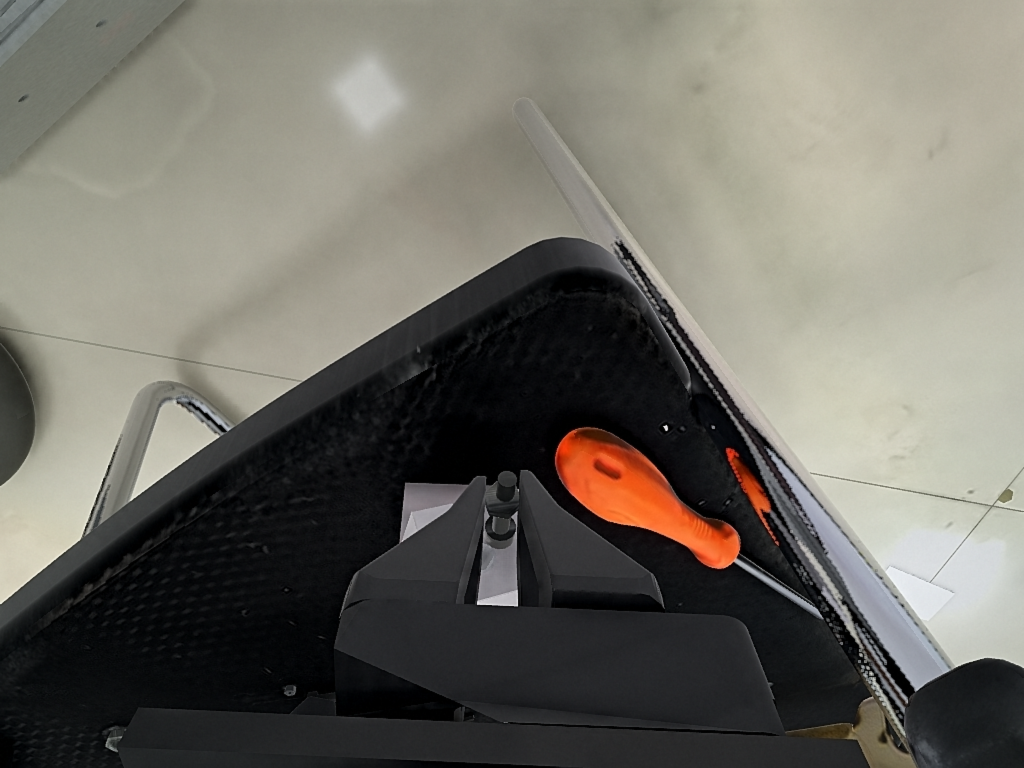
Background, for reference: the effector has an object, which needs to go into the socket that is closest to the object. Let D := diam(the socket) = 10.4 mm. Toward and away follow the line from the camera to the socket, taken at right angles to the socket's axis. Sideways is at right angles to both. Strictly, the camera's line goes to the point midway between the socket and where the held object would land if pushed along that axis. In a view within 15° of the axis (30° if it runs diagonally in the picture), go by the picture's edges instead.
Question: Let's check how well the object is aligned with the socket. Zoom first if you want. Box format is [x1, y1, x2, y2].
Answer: [410, 450, 590, 630]
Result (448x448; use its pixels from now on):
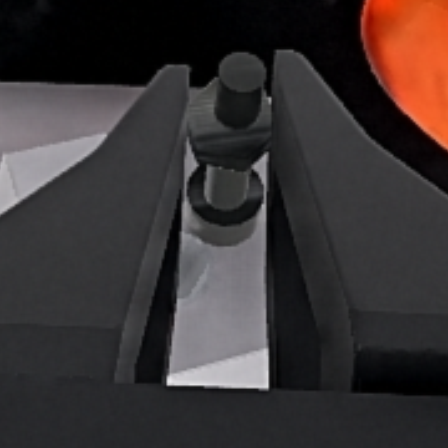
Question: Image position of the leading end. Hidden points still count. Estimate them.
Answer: [222, 214]
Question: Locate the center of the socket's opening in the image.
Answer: [171, 263]
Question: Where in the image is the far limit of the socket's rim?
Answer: [188, 233]
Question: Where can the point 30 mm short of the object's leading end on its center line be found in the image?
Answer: [239, 84]
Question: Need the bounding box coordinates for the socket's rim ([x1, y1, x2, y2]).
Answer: [134, 228, 208, 299]
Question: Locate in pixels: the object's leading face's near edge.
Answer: [205, 246]
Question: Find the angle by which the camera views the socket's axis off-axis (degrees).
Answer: 27 degrees
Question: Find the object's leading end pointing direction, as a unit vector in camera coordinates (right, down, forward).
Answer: [-0.08, 0.66, 0.75]
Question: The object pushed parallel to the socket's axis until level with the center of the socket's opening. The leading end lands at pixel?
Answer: [183, 281]
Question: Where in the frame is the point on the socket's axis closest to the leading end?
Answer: [209, 195]
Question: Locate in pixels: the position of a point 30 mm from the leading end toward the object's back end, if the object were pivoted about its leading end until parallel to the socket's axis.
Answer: [288, 100]
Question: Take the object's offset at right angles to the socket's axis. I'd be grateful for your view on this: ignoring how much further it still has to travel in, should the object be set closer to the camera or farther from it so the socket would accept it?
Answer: farther
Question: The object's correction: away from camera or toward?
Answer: Away from the camera.
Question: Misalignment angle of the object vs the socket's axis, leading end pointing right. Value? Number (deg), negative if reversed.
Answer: 11
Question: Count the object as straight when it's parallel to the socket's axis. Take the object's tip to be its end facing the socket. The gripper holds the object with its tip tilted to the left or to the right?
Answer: The tip is tilted to the right.
